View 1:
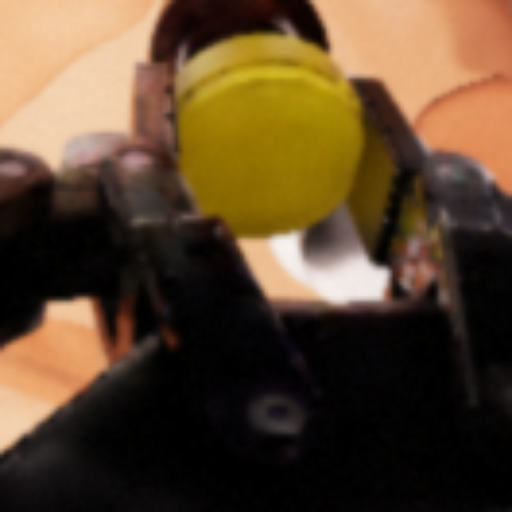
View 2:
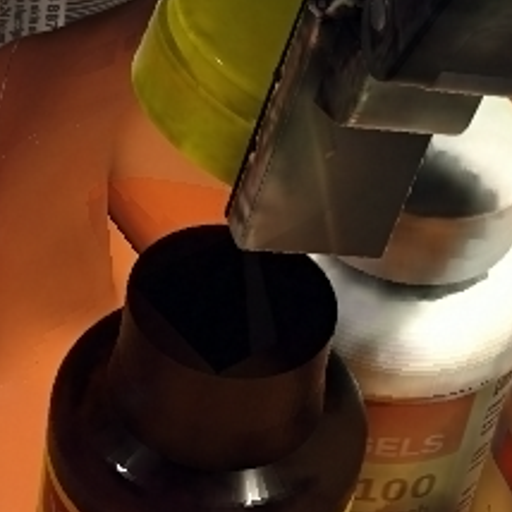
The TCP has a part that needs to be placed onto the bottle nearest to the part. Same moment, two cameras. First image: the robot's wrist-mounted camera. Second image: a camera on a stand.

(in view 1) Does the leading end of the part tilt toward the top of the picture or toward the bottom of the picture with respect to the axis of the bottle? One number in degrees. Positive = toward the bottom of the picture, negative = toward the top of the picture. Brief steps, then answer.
Leading end at (257, 121)
10 mm back along its center line: (263, 151)
If it were straight, that would be at (260, 135)
The difference has a component of 16.6 px toward the bottom of the picture
At about 5.06 px/mm, that's 16.6 / 5.06 = 3.3 mm
Its back end leans asin(3.3 / 10) = 19° that way, so its leading end points toward the top of the picture
=> -19
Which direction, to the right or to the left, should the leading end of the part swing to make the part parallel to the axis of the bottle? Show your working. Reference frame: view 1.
Leading end at (257, 121)
10 mm back along its center line: (263, 151)
If it were straight, that would be at (260, 135)
The difference has a component of 3.1 px to the right
At about 5.24 px/mm, that's 3.1 / 5.24 = 0.6 mm
Its back end leans asin(0.6 / 10) = 3° that way, so its leading end points to the left
=> Right
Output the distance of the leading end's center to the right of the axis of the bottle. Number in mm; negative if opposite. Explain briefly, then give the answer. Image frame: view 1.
Leading end at (257, 121), bottle at (244, 82)
Gap along the axis ≈ 35.2 mm
Pushed straight on, it lands at (248, 82)
Its miss has a component of 3.0 px to the right
Scale that way ≈ 4.15 px/mm
Offset = 3.0 / 4.15 = 0.7 mm
=> 0.7
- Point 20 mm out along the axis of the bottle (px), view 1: (249, 103)
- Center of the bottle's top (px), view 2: (232, 299)
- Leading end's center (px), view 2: (264, 121)
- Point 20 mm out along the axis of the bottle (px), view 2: (251, 203)
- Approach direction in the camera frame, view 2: [-0.17, 0.70, 0.70]
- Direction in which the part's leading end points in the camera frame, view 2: [-0.45, 0.74, 0.50]
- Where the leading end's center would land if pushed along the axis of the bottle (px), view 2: (230, 295)
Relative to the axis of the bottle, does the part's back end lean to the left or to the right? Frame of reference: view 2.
Right
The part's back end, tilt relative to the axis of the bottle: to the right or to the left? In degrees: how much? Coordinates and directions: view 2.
Right, 16 deg
